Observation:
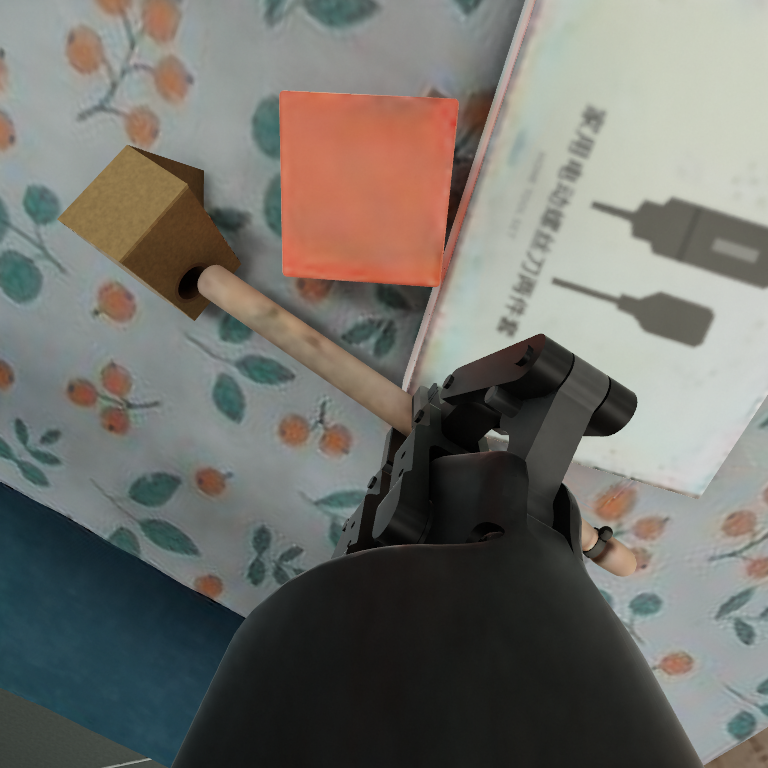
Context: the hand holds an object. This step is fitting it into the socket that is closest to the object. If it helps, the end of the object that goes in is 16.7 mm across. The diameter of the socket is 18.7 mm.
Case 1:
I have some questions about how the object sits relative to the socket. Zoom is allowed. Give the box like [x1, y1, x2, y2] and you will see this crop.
[170, 180, 340, 350]
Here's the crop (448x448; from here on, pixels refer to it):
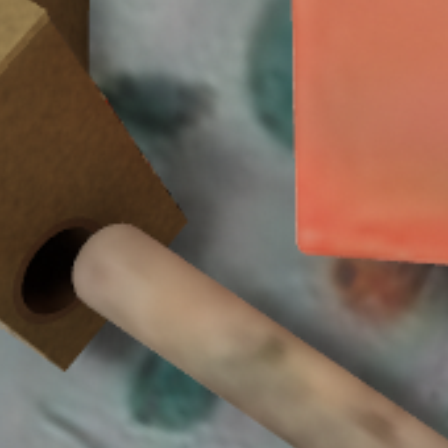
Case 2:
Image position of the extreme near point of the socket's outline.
[34, 254]
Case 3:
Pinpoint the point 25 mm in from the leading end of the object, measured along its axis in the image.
[203, 328]
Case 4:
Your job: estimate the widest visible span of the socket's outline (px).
100
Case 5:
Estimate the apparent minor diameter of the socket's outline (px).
61
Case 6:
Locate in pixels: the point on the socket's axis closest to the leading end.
[89, 290]
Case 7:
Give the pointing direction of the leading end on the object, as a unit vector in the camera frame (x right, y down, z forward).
[-0.82, -0.56, 0.07]
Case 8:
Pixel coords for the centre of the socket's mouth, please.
[61, 271]
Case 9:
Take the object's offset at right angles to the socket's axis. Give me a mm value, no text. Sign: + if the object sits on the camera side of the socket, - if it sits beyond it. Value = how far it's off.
5.5
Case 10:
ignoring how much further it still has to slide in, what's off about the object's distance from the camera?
it's too close
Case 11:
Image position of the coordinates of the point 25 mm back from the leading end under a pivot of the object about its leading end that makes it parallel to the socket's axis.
[202, 326]
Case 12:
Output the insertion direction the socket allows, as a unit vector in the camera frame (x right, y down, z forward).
[-0.83, -0.55, 0.10]
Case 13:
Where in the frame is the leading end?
[93, 253]
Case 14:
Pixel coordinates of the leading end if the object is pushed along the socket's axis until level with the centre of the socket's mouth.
[65, 234]
